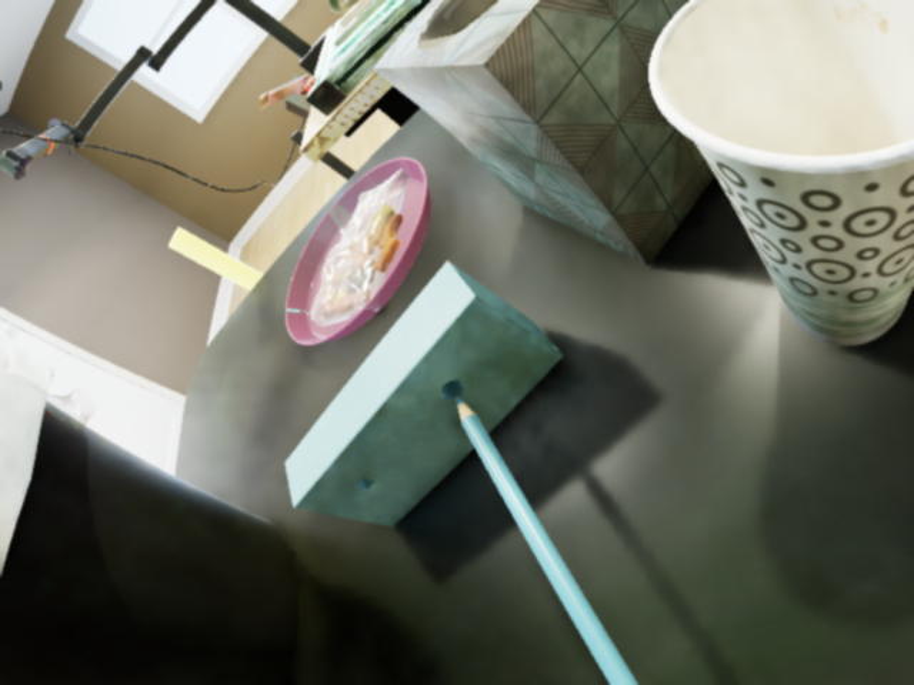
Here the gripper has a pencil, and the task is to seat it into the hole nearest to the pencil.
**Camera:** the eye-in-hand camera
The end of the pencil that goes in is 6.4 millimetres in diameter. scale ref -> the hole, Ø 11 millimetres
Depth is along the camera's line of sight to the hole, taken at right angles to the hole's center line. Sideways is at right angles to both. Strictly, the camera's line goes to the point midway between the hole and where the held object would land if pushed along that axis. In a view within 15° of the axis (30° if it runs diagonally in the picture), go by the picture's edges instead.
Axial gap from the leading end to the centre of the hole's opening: 7.5 mm
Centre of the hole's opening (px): (452, 389)
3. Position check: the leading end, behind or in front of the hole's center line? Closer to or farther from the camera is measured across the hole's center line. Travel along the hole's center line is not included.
In front
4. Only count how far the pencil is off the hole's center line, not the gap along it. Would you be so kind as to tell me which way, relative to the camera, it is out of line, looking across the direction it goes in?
Toward the camera
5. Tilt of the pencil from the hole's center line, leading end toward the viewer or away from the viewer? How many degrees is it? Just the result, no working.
0°
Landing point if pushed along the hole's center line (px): (450, 386)
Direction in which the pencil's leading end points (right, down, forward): [-0.37, -0.58, 0.73]
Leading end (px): (456, 397)
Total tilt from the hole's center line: 0°
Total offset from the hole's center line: 2.8 mm
